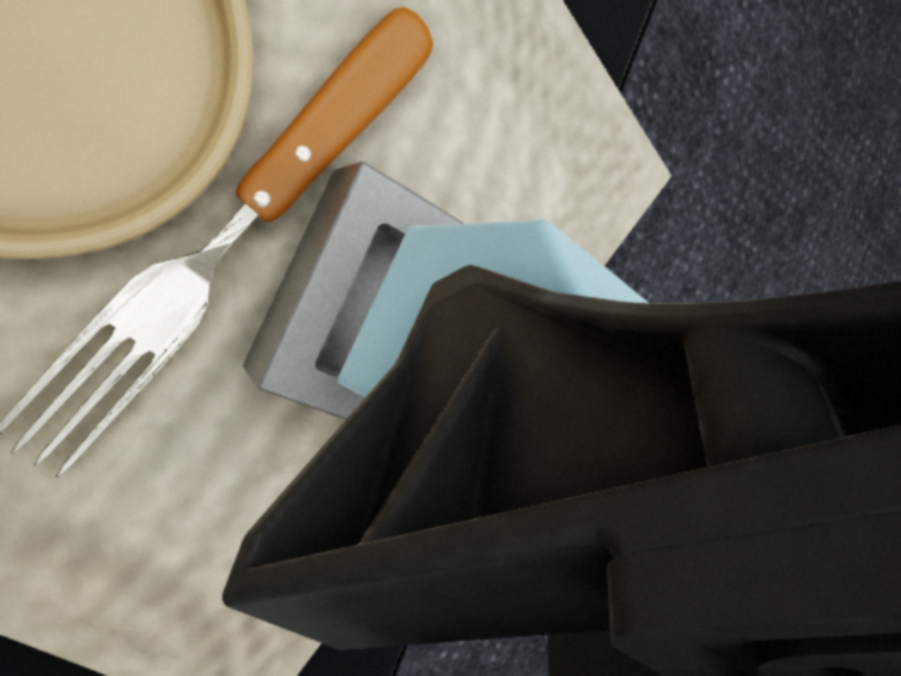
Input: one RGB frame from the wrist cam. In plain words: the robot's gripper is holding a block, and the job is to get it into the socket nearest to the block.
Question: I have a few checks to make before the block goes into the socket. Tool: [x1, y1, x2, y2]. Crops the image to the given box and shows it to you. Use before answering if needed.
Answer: [180, 70, 570, 460]
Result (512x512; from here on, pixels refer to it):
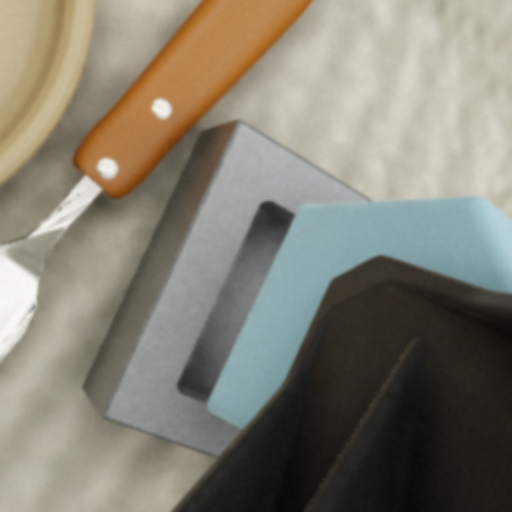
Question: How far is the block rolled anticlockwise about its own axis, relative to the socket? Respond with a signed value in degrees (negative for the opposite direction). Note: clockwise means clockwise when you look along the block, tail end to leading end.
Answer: -2
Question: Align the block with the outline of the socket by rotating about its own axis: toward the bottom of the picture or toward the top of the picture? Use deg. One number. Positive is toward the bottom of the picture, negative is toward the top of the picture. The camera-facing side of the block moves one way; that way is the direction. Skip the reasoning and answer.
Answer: 2
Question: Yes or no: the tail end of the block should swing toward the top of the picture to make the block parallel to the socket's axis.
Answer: No
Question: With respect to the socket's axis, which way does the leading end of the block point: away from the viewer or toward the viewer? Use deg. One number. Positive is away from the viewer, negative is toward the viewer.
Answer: -6
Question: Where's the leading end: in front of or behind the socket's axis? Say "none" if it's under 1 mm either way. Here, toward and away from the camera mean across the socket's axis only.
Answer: In front
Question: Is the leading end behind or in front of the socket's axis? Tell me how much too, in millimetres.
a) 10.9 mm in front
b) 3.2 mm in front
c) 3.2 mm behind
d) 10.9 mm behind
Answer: b
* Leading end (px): [333, 347]
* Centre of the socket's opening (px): [304, 333]
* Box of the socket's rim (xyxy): [173, 196, 417, 455]
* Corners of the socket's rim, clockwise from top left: [263, 196], [417, 283], [340, 455], [173, 390]
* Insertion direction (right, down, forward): [-0.45, -0.17, 0.87]
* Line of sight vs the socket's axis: 25 degrees
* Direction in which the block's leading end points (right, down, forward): [-0.56, -0.14, 0.82]
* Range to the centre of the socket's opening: 19.1 cm
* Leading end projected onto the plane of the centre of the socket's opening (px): [292, 331]
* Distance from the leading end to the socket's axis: 3.3 mm
